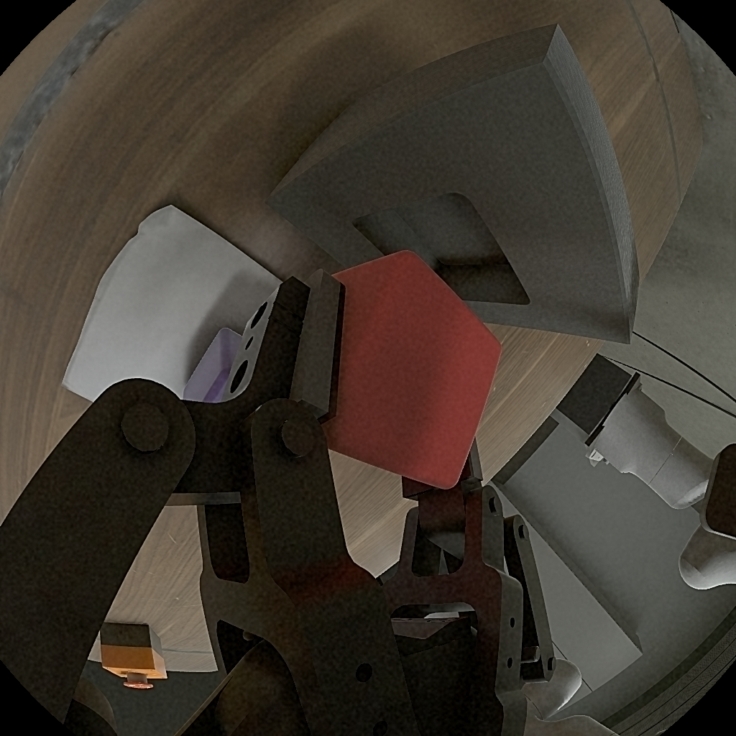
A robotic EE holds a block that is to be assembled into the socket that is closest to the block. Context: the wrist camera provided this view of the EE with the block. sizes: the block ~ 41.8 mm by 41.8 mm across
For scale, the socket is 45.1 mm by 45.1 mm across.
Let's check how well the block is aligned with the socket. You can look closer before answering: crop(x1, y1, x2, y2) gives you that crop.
crop(280, 90, 680, 490)
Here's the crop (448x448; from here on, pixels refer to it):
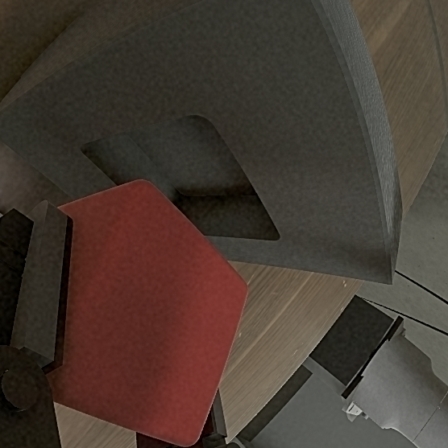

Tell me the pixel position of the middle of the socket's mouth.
(179, 189)

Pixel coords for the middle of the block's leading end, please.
(143, 243)

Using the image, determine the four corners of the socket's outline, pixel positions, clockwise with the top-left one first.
(75, 146), (204, 112), (283, 241), (164, 233)

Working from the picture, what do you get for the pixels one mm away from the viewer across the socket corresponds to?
1.9

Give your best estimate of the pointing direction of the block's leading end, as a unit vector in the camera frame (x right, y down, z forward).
[0.39, -0.90, 0.22]

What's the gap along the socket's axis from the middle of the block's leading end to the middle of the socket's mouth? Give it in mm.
19.8 mm

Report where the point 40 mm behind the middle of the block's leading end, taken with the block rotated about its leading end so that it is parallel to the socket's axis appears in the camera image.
(67, 390)

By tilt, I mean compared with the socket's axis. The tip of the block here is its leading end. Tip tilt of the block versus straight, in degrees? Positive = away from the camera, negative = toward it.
+4.6°

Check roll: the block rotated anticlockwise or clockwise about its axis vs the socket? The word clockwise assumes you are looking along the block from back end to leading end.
anticlockwise

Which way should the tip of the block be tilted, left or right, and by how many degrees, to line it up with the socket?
Right, 4.1 degrees

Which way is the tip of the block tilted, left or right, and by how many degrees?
Left, 4.1 degrees

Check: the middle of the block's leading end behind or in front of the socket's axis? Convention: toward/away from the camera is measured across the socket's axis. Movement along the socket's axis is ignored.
in front

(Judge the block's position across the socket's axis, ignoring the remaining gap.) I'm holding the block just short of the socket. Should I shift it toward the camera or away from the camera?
I should shift it away from the camera.
